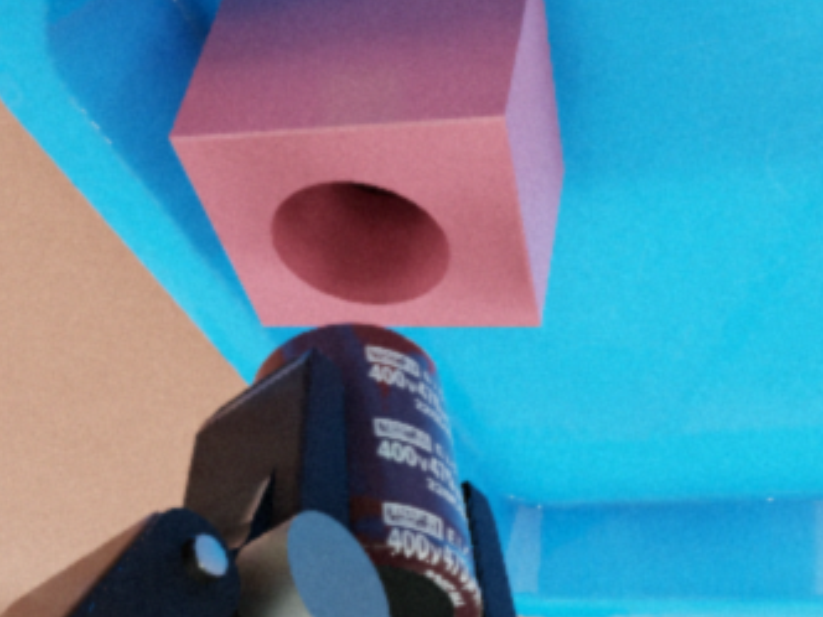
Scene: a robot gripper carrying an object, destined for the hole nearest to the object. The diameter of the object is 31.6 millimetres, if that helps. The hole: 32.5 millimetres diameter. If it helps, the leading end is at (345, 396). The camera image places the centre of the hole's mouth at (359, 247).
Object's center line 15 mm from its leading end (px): (351, 460)
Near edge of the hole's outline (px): (373, 185)
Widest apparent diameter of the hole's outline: 182 px
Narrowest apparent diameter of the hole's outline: 118 px
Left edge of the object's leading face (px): (250, 385)
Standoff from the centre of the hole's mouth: 31.6 mm
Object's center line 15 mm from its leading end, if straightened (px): (326, 474)
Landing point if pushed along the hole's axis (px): (381, 249)
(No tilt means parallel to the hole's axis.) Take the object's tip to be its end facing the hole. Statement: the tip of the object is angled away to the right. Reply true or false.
false
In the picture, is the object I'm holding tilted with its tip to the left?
Yes
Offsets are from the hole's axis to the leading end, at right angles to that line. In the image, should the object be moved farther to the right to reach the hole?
No
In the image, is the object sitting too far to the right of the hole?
Yes
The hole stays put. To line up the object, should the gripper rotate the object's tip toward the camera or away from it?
Rotate the tip 18° toward the camera.
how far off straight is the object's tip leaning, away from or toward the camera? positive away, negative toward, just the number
+18°
